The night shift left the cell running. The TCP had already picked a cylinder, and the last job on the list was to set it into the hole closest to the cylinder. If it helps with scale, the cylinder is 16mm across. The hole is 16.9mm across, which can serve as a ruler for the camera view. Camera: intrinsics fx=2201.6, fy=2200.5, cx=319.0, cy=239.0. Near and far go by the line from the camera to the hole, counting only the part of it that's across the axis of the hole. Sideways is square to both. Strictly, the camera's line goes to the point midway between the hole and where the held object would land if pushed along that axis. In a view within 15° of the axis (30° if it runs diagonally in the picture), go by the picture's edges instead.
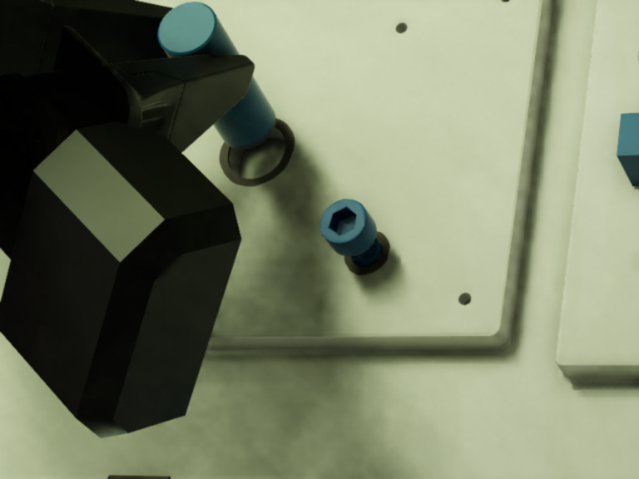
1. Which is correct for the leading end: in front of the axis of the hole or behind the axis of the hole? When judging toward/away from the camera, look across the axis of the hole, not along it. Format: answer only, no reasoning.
behind
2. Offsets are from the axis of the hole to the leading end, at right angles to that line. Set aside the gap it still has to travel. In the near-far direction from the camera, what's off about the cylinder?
It's too far from the camera.
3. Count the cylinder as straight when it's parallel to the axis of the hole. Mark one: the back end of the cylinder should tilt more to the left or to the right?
left
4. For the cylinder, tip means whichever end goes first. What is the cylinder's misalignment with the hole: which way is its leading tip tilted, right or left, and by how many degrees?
Left, 4 degrees
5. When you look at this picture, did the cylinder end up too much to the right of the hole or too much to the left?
right
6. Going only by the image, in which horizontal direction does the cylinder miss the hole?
Rightward
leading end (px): x=248, y=124
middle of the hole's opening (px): x=256, y=151
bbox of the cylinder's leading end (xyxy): [220, 99, 276, 150]
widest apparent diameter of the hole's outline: 62 px
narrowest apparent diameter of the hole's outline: 49 px
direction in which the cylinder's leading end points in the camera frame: [0.29, 0.46, 0.84]
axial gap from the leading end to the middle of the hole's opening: 7 mm
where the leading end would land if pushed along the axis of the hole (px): x=258, y=137
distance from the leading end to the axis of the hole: 4 mm
